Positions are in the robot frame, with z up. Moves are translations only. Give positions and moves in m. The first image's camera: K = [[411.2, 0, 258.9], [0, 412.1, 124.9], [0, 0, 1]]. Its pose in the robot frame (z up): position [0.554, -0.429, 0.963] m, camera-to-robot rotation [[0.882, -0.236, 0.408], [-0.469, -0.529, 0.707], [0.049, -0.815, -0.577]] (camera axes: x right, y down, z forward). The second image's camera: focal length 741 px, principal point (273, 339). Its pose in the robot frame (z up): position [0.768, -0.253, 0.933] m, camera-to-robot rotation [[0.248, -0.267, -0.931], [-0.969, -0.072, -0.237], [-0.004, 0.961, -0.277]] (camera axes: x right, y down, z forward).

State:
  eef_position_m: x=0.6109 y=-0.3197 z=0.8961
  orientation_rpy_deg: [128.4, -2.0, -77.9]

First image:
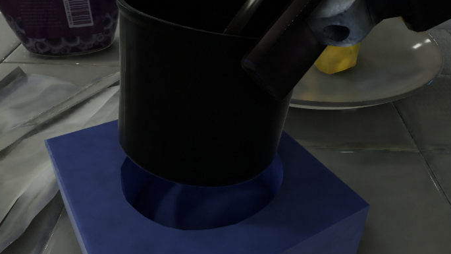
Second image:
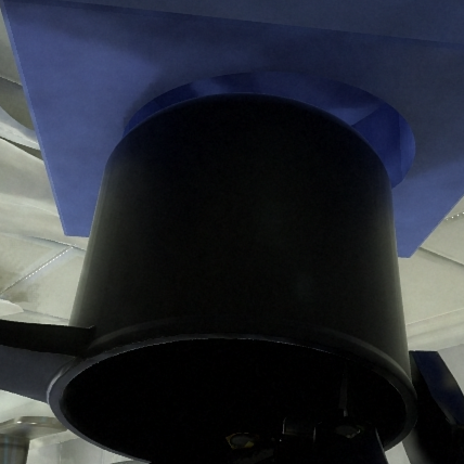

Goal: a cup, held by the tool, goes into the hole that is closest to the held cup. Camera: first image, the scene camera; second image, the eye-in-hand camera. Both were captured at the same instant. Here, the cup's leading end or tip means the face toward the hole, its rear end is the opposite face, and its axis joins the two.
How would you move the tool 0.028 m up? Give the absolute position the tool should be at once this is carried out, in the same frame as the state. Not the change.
x=0.6109 y=-0.3197 z=0.9241
